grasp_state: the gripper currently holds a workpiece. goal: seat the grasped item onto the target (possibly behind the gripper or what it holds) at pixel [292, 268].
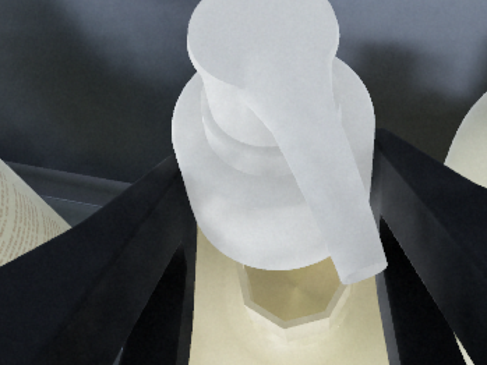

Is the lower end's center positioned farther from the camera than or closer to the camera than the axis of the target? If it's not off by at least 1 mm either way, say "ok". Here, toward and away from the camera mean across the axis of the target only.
farther
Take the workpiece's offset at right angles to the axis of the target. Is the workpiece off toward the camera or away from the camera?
away from the camera
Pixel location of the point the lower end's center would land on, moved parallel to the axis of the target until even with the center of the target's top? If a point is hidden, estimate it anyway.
[290, 246]
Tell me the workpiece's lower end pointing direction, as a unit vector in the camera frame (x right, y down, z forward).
[0.04, 0.56, 0.83]
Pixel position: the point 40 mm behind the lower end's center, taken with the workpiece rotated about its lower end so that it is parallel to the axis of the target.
[259, 59]
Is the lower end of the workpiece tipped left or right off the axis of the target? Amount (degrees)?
left, 1.4 deg
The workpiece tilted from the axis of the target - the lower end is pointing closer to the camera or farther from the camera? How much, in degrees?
closer, 6.7 deg
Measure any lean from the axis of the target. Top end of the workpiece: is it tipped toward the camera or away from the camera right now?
away
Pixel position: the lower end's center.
[280, 184]
